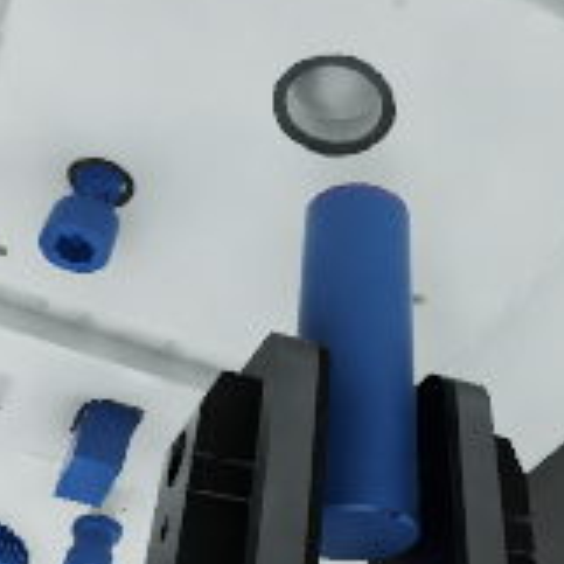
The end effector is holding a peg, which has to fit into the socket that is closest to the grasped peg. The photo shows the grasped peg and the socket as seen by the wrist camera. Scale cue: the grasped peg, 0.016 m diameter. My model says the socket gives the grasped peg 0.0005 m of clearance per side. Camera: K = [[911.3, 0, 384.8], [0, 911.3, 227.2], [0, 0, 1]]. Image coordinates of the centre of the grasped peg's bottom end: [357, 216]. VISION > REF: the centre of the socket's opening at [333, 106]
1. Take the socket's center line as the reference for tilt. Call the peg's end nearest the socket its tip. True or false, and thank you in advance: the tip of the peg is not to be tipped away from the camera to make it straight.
False
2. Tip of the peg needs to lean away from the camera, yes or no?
Yes
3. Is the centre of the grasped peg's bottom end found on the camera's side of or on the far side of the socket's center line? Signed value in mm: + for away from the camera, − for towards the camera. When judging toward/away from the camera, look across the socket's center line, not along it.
-2.0
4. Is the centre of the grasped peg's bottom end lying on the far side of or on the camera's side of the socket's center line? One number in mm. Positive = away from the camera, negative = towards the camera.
-2.0
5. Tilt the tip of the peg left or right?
Right
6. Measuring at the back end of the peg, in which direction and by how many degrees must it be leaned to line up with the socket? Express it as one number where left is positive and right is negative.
+2.7°
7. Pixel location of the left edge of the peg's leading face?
[304, 213]
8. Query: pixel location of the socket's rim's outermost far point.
[330, 145]
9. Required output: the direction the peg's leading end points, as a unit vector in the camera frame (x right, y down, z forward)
[0.00, -0.76, 0.65]
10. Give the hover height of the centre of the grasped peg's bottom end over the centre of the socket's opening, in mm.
29.9 mm
